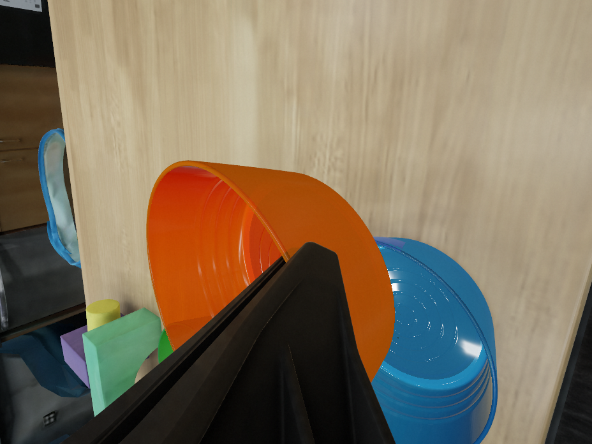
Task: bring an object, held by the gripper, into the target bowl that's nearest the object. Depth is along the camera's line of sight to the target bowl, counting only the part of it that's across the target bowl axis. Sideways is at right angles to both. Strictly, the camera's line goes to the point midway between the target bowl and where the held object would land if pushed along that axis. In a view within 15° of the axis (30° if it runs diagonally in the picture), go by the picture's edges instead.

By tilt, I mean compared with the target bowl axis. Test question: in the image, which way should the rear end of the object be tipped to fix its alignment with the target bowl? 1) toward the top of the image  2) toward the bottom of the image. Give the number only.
2
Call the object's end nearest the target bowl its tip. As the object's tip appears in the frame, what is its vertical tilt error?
Tip tilted down
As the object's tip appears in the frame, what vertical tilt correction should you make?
Tip tilted up
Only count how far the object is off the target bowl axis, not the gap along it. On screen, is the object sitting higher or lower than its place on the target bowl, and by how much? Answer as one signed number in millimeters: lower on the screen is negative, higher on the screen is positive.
+44 mm
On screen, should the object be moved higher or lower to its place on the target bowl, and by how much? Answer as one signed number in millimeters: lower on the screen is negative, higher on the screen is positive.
-44 mm
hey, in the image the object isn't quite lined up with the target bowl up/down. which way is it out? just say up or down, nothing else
up
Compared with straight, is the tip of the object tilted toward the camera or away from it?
The tip is tilted 8° toward the camera.
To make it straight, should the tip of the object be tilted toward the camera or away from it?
The tip should be tilted 8° away from the camera.
